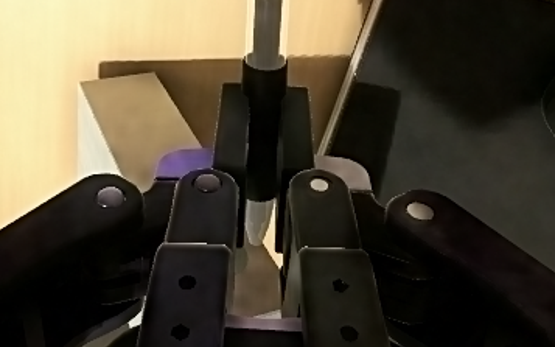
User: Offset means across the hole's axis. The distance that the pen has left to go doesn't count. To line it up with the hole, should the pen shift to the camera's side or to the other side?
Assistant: the other side
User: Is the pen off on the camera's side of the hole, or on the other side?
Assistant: the camera's side
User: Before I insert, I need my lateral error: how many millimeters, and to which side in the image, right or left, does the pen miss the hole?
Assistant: 9.5 mm, right
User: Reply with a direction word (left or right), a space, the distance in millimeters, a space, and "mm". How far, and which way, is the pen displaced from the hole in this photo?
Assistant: right 9.5 mm
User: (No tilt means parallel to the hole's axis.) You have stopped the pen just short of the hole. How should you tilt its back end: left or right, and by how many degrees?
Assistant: Right, 3.8°
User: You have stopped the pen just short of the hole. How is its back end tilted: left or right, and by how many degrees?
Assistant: Left, 3.8°
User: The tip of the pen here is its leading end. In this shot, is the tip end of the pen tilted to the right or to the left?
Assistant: It's tilted to the right.
